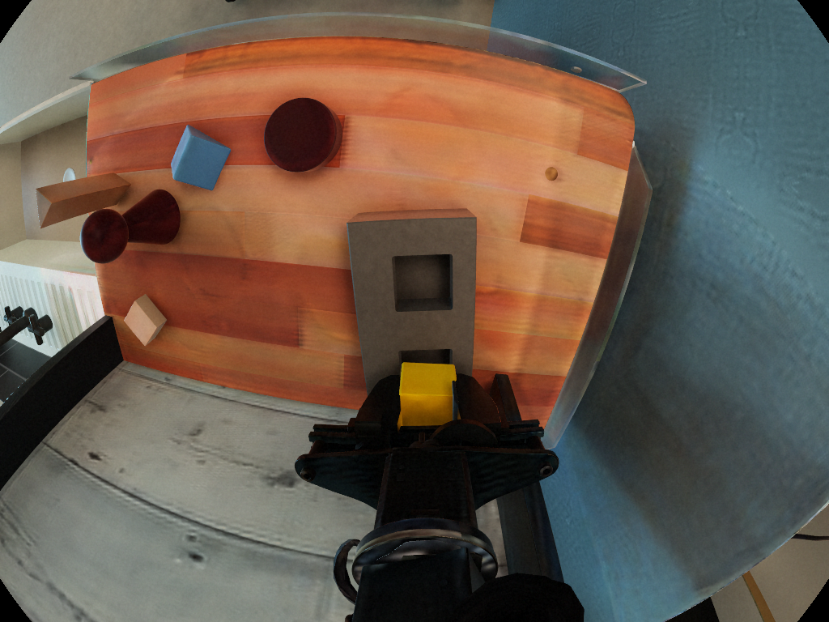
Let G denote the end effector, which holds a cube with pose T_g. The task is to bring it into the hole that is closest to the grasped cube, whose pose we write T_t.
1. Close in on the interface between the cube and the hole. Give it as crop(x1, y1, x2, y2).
crop(370, 320, 500, 450)
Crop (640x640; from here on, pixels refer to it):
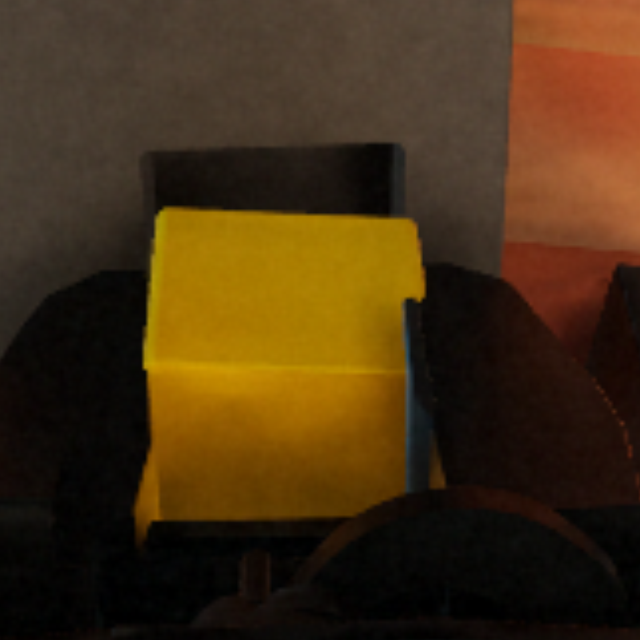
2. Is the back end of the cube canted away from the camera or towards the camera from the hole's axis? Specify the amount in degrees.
0°
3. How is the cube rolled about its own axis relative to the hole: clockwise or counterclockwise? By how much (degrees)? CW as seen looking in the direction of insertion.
5° clockwise
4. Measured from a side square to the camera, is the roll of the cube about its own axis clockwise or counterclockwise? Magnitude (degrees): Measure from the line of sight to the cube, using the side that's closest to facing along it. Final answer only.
5° clockwise
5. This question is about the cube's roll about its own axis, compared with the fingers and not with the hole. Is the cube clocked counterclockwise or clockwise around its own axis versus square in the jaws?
clockwise
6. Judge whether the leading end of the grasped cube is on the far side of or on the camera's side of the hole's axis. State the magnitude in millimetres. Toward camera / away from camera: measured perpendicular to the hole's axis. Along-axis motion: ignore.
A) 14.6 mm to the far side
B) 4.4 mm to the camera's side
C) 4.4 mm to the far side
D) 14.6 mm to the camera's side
C
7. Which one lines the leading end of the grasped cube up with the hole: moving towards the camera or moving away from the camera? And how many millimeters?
4.4 mm towards
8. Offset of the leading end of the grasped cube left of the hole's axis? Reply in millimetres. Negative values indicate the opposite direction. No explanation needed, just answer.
-0.2
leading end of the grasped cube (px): [279, 313]
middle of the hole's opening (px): [275, 256]
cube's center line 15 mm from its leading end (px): [280, 397]
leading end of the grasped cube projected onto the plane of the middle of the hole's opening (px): [278, 287]
